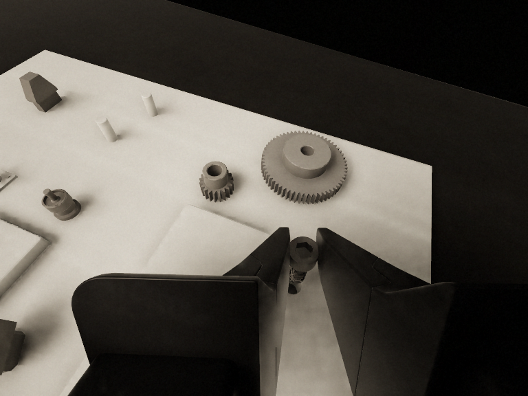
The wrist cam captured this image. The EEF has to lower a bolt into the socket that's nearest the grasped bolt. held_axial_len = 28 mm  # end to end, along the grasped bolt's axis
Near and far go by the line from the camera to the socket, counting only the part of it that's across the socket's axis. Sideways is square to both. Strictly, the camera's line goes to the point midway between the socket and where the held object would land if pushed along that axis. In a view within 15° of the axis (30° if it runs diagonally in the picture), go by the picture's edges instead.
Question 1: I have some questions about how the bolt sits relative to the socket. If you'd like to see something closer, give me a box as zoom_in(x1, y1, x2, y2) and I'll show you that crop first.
zoom_in(240, 230, 340, 330)
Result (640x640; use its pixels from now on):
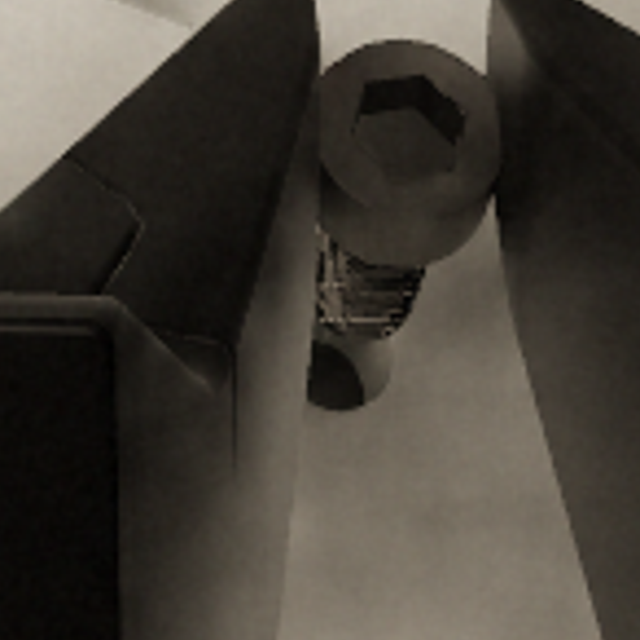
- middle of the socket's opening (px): (337, 351)
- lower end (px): (360, 289)
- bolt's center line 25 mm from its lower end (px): (402, 147)
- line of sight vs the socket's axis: 17.3°
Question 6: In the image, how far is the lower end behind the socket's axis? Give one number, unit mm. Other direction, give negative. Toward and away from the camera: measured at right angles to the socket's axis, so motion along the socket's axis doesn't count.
2.3
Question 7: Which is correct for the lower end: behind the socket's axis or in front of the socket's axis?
behind
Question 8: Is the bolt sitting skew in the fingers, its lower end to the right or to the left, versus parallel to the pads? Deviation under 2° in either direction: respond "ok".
left
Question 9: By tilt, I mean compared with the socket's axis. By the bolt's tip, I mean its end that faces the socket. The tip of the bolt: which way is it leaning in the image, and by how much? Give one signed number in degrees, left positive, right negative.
-4.8°
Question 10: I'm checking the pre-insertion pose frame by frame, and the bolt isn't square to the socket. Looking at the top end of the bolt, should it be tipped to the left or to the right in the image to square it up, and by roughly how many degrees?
To the right, about 4.8°
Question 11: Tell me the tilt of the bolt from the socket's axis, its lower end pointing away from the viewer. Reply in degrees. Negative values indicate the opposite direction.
-2.0
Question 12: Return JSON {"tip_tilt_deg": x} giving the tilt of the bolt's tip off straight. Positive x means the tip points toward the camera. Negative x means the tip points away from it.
{"tip_tilt_deg": 2.0}
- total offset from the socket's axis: 2.4 mm
